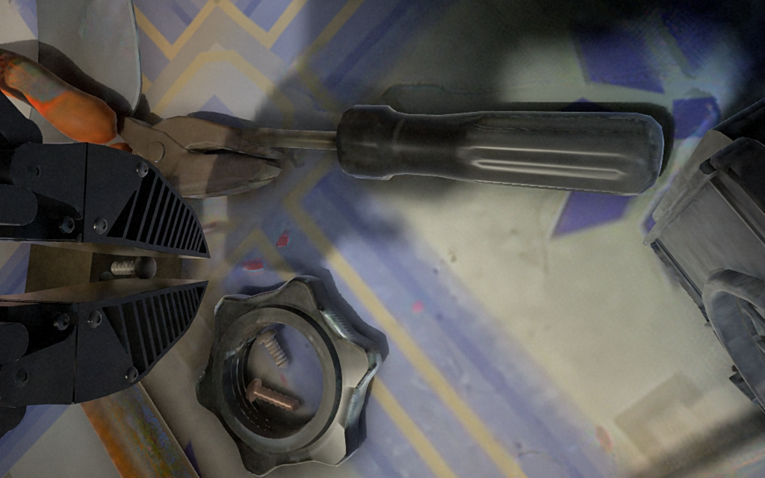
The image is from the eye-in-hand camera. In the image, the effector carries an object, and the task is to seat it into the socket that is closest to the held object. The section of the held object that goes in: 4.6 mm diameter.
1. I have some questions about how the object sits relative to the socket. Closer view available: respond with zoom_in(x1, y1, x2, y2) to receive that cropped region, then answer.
zoom_in(90, 210, 190, 310)
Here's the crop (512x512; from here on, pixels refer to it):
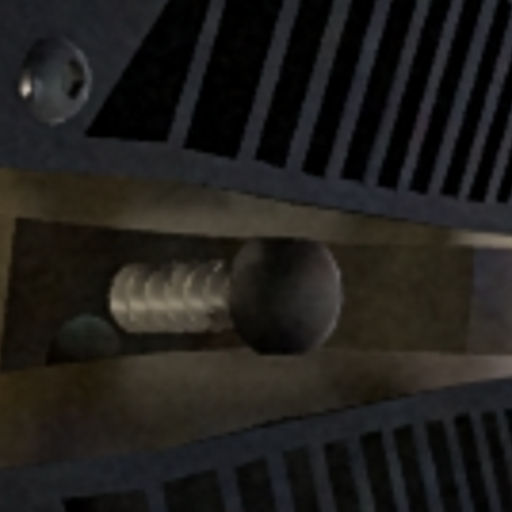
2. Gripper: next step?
Shift the object 4.2 mm down in the image. Then guide it straight in.
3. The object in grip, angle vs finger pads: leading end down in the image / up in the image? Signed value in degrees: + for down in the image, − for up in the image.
3.7
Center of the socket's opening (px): [85, 363]
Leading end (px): [114, 299]
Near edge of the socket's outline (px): [45, 364]
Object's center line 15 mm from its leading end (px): [296, 293]
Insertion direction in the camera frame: [-0.93, 0.02, 0.36]
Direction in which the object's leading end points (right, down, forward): [-0.94, 0.04, 0.35]
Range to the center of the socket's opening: 20.8 cm
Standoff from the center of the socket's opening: 2.4 mm
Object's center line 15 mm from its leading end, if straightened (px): [295, 298]
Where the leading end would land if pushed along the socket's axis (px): [87, 299]
